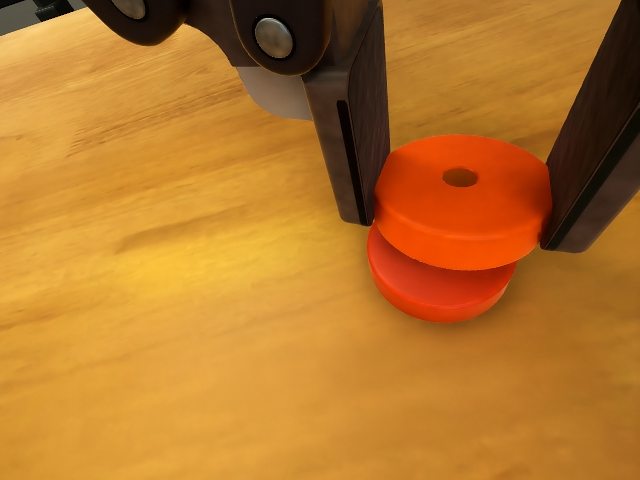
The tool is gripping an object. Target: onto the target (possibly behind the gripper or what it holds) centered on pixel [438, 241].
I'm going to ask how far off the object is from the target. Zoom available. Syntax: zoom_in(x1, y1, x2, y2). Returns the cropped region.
zoom_in(240, 70, 580, 410)
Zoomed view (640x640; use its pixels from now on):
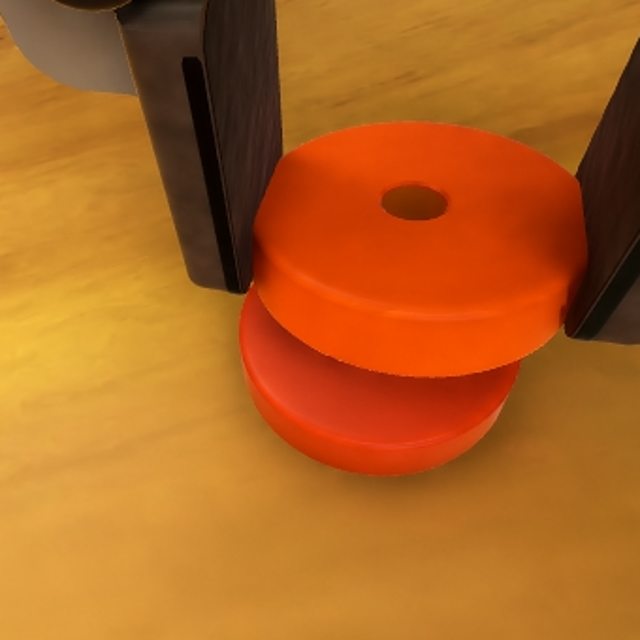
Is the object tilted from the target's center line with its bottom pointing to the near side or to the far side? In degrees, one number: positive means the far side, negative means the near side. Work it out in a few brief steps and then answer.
If it were straight, the object would be seen about 39° from end-on
It's seen about 50° from end-on
Its top leans 50 - 39 = 11° to the far side, so its bottom points to the near side
So: -11
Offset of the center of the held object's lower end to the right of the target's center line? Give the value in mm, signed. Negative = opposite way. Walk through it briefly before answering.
Bottom at (402, 265), target at (373, 322)
Gap along the axis ≈ 10.4 mm
Pushed straight on, it lands at (393, 314)
Its miss has a component of 19.0 px right
Scale that way ≈ 7.85 px/mm
Offset = 19.0 / 7.85 = 2.4 mm
So: 2.4
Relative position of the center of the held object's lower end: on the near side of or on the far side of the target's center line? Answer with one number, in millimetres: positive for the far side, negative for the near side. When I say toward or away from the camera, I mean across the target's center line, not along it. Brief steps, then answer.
Bottom at (402, 265), target at (373, 322)
Gap along the axis ≈ 10.4 mm
Pushed straight on, it lands at (393, 314)
Its miss has a component of 10.7 px to the far side
Scale that way ≈ 6.08 px/mm
Offset = 10.7 / 6.08 = 1.8 mm
So: 1.8
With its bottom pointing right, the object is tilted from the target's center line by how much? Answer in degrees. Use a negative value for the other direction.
0
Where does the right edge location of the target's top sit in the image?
(526, 343)
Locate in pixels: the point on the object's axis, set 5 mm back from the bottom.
(408, 233)
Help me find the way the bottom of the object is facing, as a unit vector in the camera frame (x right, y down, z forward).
[0.13, 0.70, 0.70]
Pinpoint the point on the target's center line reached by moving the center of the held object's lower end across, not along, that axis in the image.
(379, 274)
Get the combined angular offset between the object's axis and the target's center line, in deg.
11 degrees
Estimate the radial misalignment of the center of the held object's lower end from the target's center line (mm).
3.0 mm
